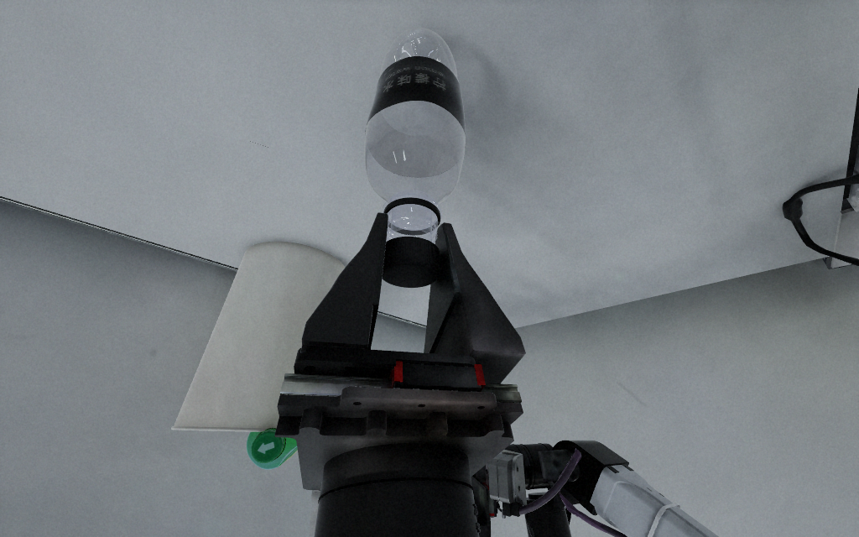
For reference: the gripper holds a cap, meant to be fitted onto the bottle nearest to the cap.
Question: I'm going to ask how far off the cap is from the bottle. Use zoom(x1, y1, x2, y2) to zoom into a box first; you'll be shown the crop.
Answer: zoom(340, 200, 440, 300)
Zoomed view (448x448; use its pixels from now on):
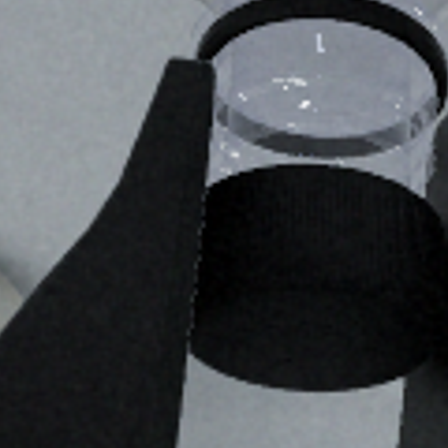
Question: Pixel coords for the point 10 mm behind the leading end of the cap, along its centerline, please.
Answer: [310, 310]
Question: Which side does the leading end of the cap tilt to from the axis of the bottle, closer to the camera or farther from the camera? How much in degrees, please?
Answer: 0 degrees
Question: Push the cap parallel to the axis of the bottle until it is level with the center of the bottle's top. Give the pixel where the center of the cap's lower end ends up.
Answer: [316, 192]
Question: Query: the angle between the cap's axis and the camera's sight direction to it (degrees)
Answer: 60 degrees
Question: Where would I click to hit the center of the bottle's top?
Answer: [316, 184]
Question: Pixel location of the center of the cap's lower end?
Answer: [314, 233]
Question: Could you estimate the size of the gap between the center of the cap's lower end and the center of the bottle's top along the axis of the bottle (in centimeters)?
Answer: 0.54 cm
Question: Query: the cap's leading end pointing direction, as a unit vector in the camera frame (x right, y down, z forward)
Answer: [0.02, -0.89, 0.46]
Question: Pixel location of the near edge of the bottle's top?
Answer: [319, 123]
